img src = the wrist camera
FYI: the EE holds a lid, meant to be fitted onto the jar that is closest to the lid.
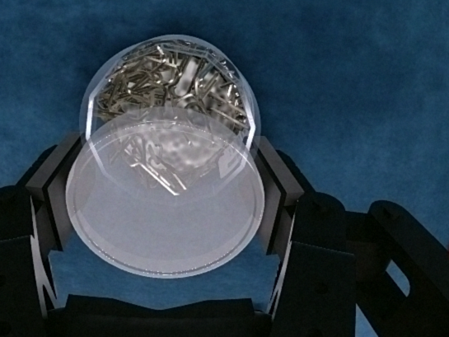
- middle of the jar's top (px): [168, 132]
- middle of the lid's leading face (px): [165, 196]
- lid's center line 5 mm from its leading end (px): [164, 206]
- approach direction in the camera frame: [-0.01, -0.36, 0.93]
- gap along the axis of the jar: 4.4 mm
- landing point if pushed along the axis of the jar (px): [166, 188]
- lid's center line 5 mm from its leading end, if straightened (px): [163, 205]

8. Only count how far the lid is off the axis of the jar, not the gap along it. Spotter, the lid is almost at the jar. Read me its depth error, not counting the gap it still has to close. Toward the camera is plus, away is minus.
-18.7 mm

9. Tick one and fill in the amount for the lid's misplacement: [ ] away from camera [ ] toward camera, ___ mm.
Away from camera, 18.7 mm

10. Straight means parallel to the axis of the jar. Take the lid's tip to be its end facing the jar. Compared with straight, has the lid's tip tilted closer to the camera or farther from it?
Closer to the camera.

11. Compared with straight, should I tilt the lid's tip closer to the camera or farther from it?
Farther from the camera.

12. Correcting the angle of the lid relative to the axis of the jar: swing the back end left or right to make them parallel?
left
